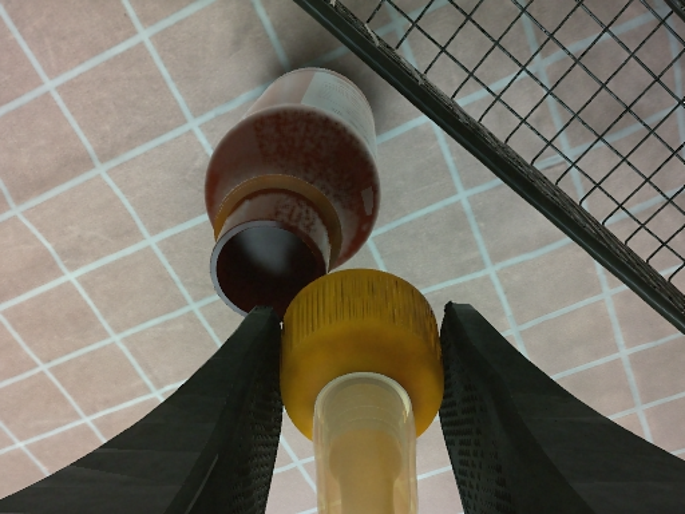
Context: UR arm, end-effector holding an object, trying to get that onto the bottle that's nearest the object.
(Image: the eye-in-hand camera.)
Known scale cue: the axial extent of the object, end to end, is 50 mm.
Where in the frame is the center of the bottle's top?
[267, 273]
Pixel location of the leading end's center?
[359, 335]
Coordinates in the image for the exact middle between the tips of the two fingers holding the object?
[359, 344]
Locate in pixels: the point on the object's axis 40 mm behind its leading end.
[364, 495]
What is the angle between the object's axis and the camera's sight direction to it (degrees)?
35.3 degrees
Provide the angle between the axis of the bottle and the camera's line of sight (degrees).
29.0 degrees
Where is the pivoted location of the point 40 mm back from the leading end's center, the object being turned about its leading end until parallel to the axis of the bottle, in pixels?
[361, 491]
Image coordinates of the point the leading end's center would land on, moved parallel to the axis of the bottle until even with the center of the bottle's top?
[359, 324]
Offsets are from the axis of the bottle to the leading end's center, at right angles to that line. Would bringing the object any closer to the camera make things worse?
No
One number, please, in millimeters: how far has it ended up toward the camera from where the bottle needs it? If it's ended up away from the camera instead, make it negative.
-9.6 mm
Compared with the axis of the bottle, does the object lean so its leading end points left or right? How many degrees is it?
left, 0.9 degrees
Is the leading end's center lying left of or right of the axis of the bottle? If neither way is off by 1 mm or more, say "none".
right
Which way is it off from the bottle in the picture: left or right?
Right
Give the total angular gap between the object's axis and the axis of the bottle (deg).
1.5 degrees
